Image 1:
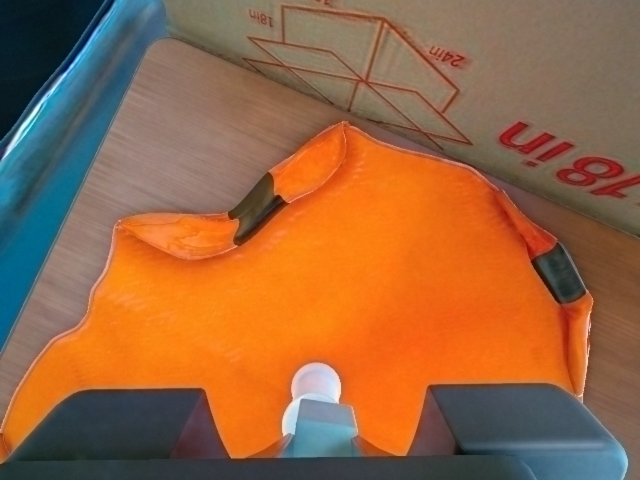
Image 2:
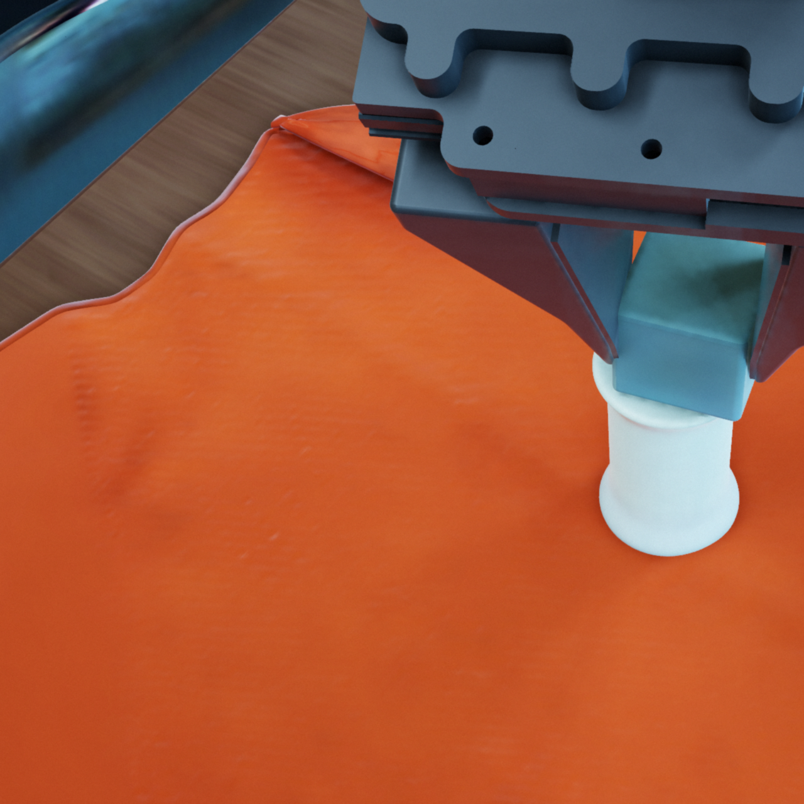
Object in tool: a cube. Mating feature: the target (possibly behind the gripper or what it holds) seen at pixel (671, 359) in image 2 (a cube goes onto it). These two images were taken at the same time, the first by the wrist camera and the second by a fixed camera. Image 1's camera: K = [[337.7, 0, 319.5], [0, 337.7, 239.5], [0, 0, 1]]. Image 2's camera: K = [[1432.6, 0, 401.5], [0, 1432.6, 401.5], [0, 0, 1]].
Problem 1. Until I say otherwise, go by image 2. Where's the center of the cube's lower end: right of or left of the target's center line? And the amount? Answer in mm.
3.9 mm right
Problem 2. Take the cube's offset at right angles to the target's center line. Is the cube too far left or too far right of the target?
right
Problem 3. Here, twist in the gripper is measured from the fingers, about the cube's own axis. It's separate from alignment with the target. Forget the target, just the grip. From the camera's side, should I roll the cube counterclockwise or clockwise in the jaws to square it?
counterclockwise
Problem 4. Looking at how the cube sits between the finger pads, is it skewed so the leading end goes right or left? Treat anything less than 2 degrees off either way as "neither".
neither
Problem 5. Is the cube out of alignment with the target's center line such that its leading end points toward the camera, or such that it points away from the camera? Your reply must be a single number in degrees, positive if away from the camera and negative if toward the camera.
-1
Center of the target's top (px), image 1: (314, 426)
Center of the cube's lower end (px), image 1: (322, 427)
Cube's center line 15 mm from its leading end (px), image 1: (323, 444)
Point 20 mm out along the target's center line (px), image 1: (313, 451)
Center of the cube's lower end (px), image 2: (692, 361)
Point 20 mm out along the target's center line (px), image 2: (673, 290)
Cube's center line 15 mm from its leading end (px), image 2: (695, 308)
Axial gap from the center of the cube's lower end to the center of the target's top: 0.5 mm
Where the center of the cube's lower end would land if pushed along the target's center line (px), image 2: (692, 362)
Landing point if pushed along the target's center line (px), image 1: (322, 427)
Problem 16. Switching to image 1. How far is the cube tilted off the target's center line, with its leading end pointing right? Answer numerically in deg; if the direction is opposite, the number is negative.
0
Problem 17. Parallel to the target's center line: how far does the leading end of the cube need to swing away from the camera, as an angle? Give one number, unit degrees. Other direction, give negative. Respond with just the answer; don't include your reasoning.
-1
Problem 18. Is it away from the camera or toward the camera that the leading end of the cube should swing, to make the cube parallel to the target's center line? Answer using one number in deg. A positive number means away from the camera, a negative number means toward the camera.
-1
